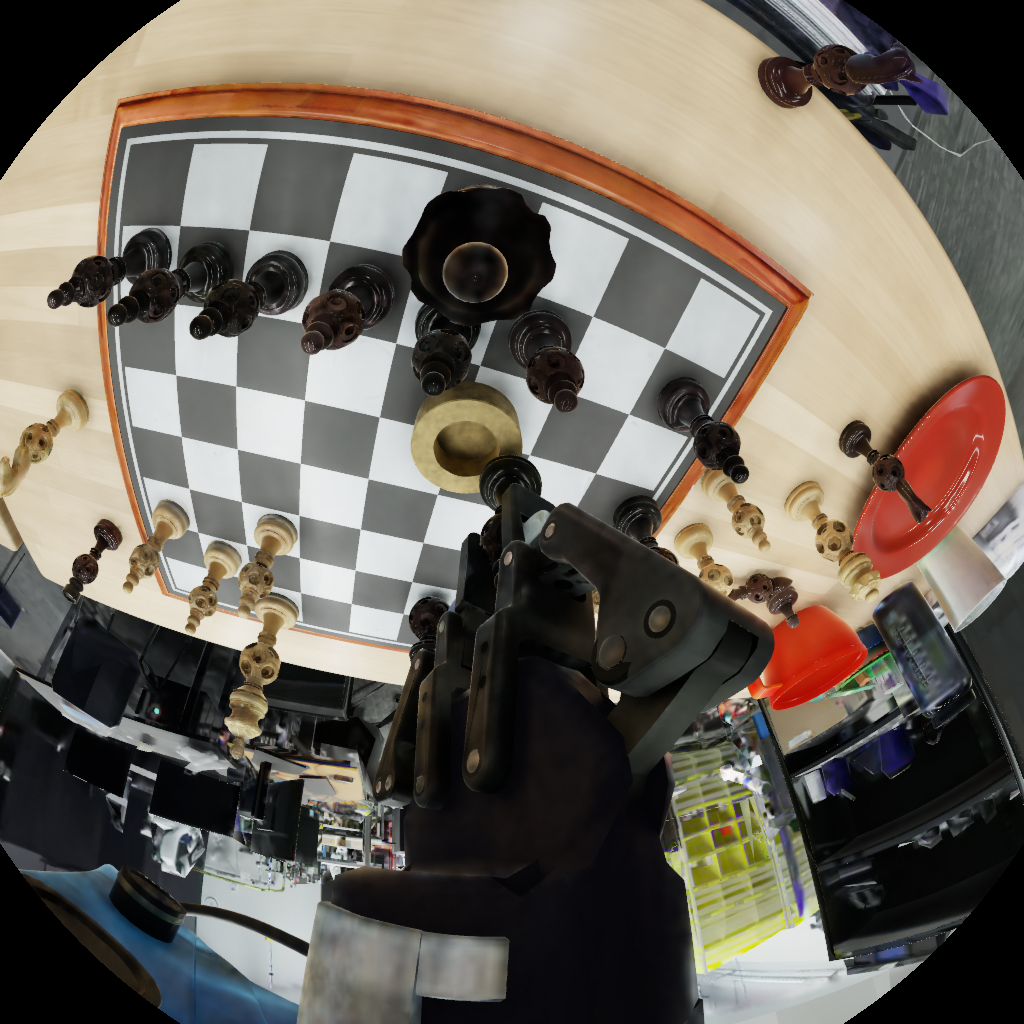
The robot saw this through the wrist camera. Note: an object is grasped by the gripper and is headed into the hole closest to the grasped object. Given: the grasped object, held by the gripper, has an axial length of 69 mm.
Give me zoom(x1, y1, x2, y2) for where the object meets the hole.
zoom(420, 390, 630, 600)
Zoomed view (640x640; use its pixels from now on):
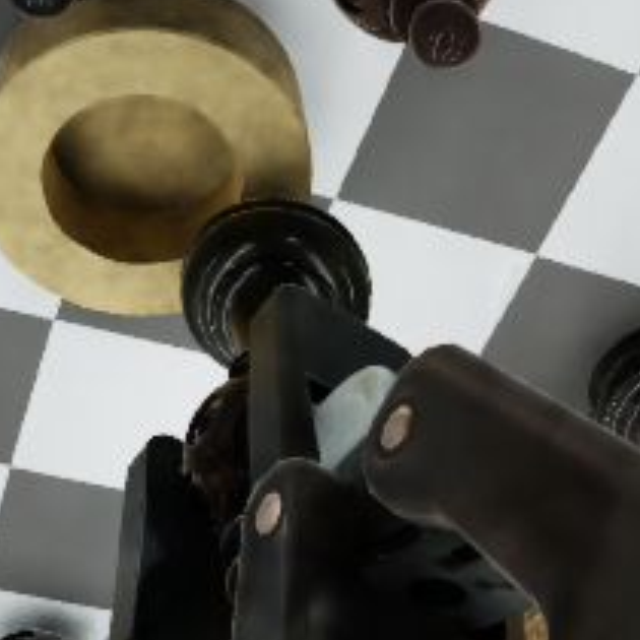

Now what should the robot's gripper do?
Tilt the object's rear end 5 deg right and 7 deg away from the camera, pivoting on its leading end. Move the object 19.5 mm left and 12.5 mm towards the camera. Then push it straight in.

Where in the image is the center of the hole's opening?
(141, 183)

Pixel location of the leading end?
(276, 278)

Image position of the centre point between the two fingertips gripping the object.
(266, 404)

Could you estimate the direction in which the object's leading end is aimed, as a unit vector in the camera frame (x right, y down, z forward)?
[0.02, -0.57, 0.82]

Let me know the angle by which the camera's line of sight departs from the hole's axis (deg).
33 deg

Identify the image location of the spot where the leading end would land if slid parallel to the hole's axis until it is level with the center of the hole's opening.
(272, 243)
